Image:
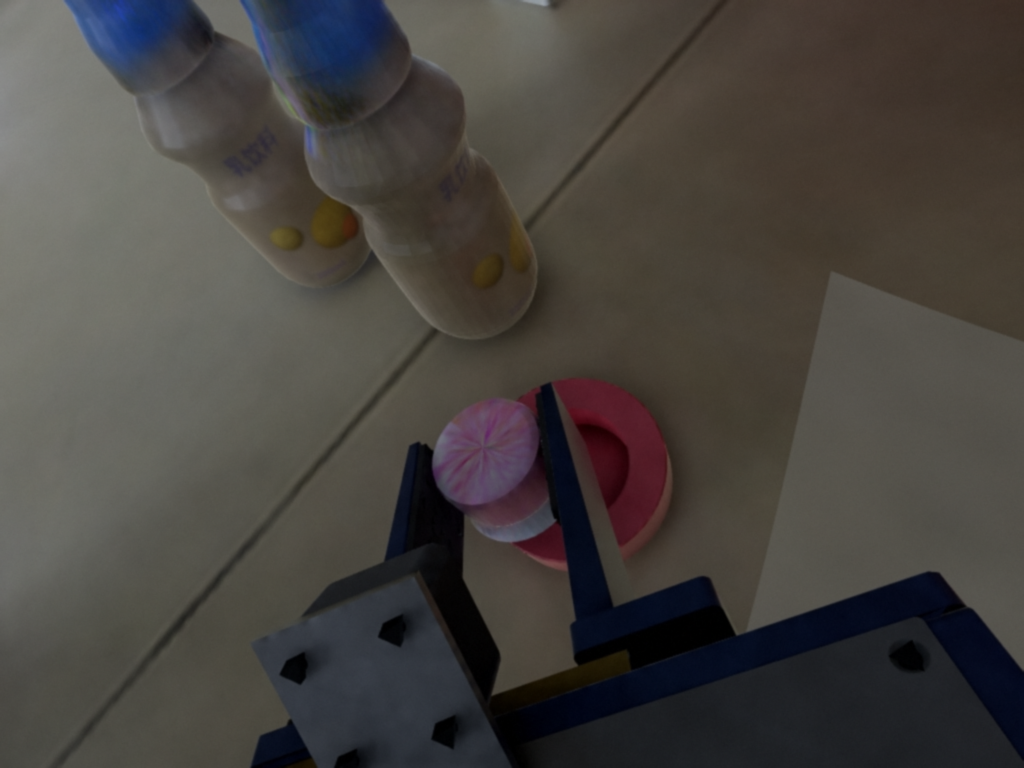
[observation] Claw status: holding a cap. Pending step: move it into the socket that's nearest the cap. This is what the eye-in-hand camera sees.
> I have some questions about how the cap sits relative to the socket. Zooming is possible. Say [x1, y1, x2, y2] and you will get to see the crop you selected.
[340, 360, 670, 690]
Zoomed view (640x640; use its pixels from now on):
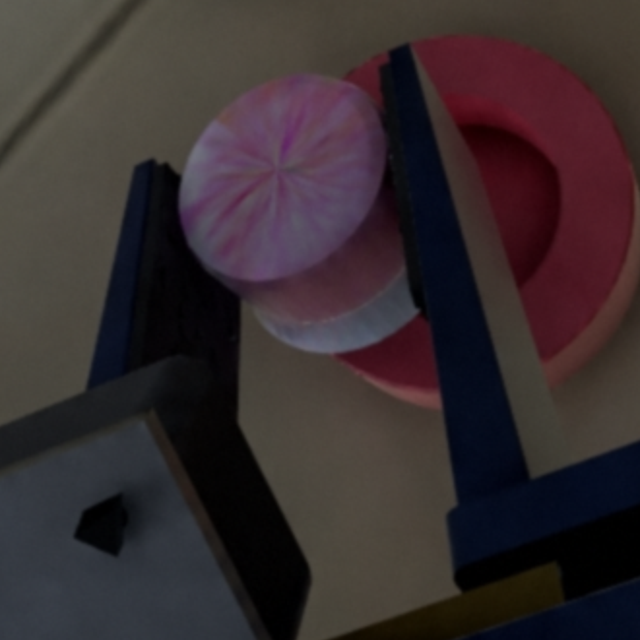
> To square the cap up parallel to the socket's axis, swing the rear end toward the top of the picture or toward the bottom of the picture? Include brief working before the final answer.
Bottom at [345, 238]
20 mm back along its center line: [293, 185]
If it were straight, that would be at [305, 200]
The difference has a component of 18.1 px toward the top of the picture
At about 6.26 px/mm, that's 18.1 / 6.26 = 2.9 mm
Its rear end leans asin(2.9 / 20) = 8° that way, so its bottom points toward the bottom of the picture
Answer: down
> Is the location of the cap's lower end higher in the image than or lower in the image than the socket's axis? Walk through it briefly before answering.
Bottom at [345, 238], socket at [443, 201]
Gap along the axis ≈ 17.5 mm
Pushed straight in, it lands at [374, 266]
Its miss has a component of 58.2 px toward the bottom of the picture
Scale that way ≈ 5.44 px/mm
Offset = 58.2 / 5.44 = 10.7 mm
Answer: lower
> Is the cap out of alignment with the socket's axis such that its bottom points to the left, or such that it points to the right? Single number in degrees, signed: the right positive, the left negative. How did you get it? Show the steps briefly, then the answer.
Bottom at [345, 238]
20 mm back along its center line: [293, 185]
If it were straight, that would be at [305, 200]
The difference has a component of 13.5 px to the left
At about 6.25 px/mm, that's 13.5 / 6.25 = 2.2 mm
Its rear end leans asin(2.2 / 20) = 6° that way, so its bottom points to the right
Answer: 6
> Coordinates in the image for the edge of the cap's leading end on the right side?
[456, 222]
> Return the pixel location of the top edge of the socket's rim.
[438, 94]
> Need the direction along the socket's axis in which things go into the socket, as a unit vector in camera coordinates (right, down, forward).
[0.31, 0.42, 0.85]
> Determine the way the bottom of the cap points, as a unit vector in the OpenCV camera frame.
[0.41, 0.53, 0.75]
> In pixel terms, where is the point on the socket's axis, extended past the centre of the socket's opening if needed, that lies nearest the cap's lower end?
[418, 169]
